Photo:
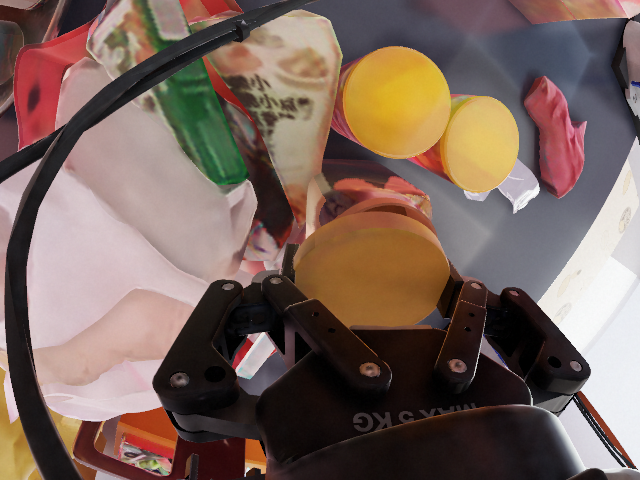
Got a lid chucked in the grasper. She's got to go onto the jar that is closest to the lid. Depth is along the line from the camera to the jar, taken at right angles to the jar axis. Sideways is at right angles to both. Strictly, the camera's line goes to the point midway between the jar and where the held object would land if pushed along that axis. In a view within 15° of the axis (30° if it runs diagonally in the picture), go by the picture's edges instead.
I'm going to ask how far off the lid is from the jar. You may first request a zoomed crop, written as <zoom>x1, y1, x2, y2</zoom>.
<zoom>250, 130, 530, 410</zoom>
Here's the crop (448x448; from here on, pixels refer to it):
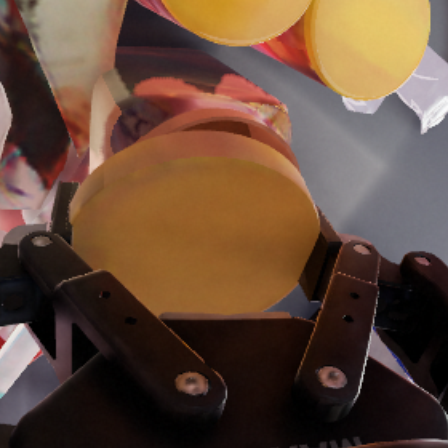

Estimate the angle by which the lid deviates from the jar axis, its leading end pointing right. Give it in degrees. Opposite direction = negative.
13.5

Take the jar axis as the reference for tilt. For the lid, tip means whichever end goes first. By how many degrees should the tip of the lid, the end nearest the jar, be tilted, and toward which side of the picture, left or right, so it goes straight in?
13.5° to the left

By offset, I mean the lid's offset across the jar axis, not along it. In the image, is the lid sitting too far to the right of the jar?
No

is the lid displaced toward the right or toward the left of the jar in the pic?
toward the left

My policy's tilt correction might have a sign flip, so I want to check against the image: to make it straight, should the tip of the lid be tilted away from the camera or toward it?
The tip should be tilted away from the camera.

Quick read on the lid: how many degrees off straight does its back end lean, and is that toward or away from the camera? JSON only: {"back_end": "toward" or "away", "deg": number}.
{"back_end": "away", "deg": 6.0}

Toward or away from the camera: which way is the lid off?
Toward the camera

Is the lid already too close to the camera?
Yes
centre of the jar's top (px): [212, 212]
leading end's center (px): [190, 235]
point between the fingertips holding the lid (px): [181, 201]
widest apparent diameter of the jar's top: 201 px
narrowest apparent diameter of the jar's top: 162 px
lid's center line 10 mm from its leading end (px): [193, 259]
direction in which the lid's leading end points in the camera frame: [0.01, -0.62, 0.78]
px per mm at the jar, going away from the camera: 2.2
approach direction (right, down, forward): [-0.14, -0.44, 0.89]
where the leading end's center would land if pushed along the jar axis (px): [173, 202]
